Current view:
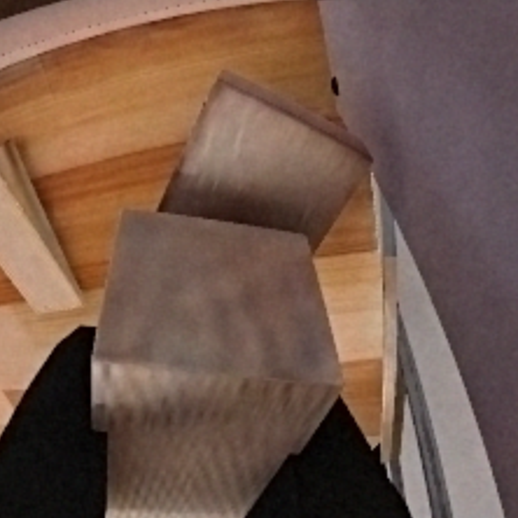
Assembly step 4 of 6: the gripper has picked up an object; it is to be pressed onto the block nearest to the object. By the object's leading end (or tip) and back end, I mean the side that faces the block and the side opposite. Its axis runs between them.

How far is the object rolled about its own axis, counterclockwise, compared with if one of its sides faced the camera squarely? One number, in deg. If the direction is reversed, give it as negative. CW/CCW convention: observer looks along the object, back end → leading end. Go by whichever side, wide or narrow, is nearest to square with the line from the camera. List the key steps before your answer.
Across its leading end, its midline runs from x=112, y=341 to x=257, y=356
Square to the camera, that would run from x=112, y=347 to x=259, y=350
So it's rolled about 8° clockwise
So: -8
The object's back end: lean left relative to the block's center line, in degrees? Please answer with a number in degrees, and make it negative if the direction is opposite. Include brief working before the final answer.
Leading end at x=185, y=349
20 mm back along its center line: x=184, y=439
If it were straight, that would be at x=167, y=428
The difference has a component of 20.1 px right
At about 6.05 px/mm, that's 20.1 / 6.05 = 3.3 mm
Its back end leans asin(3.3 / 20) = 9° that way, so its leading end points left
So: -9
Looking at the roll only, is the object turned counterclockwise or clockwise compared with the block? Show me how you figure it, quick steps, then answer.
Across its leading end, its midline runs from x=112, y=341 to x=257, y=356
Matched to the block, that would run from x=114, y=330 to x=251, y=366
So it's rolled about 13° counterclockwise
So: counterclockwise
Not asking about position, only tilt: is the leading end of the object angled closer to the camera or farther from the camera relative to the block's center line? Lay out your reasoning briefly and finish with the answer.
If it were straight, the object would be seen about 42° from end-on
It's seen about 50° from end-on
Its back end leans 50 - 42 = 8° farther from the camera, so its leading end points closer to the camera
So: closer
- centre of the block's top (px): x=188, y=319
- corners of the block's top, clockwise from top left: x=214, y=77, x=377, y=161, x=175, y=457, x=74, y=418
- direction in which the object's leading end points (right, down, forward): [-0.02, -0.74, 0.67]
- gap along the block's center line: 7.1 mm
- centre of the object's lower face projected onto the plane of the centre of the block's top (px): x=191, y=326
